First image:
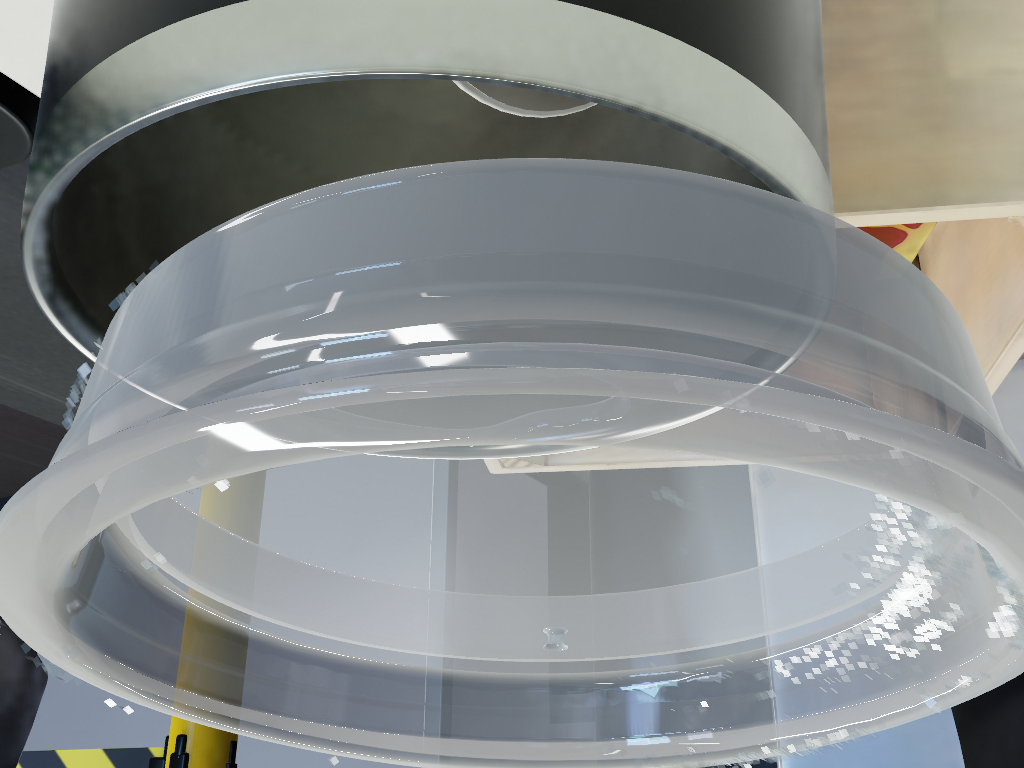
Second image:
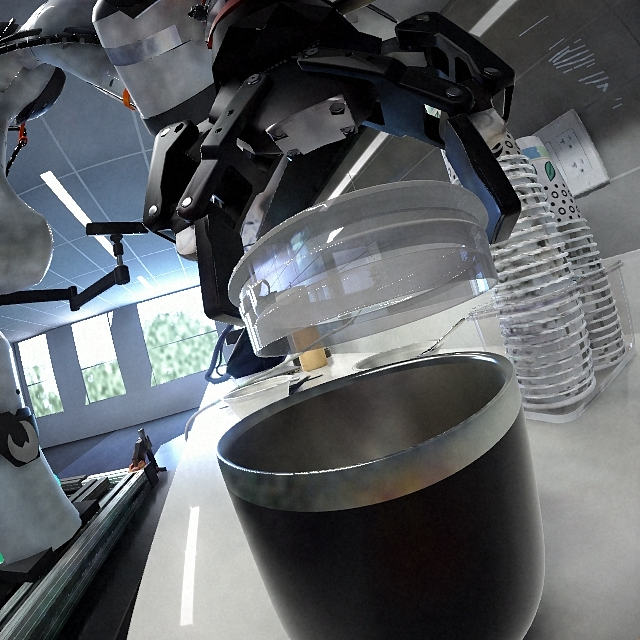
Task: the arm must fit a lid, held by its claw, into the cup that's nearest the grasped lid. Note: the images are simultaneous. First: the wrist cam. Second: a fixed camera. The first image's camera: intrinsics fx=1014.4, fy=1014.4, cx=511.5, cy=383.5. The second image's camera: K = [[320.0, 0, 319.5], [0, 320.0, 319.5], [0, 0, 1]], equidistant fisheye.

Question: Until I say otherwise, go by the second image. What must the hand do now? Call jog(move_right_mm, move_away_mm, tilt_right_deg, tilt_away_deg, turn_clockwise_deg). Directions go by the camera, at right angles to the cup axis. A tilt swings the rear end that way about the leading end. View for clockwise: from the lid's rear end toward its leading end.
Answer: jog(-9.9, -9.8, 0, -8, 0)
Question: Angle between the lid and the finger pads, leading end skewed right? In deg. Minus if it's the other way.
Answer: 0
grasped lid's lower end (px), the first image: (528, 450)
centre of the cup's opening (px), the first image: (438, 330)
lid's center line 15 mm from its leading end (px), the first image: (527, 620)
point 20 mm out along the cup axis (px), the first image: (430, 520)
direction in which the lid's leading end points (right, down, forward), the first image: [0.01, -0.85, 0.53]
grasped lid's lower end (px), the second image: (378, 324)
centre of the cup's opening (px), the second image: (361, 398)
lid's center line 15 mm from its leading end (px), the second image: (362, 275)
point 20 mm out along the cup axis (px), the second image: (339, 324)
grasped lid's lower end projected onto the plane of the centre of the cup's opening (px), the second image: (393, 380)
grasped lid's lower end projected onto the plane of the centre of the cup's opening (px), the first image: (528, 279)
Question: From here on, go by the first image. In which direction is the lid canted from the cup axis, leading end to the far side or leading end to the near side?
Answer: far side
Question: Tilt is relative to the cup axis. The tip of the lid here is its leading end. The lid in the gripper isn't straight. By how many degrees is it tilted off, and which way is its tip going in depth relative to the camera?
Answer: 8°, tip away from the camera
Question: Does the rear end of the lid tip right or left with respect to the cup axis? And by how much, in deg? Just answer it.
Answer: 1° left
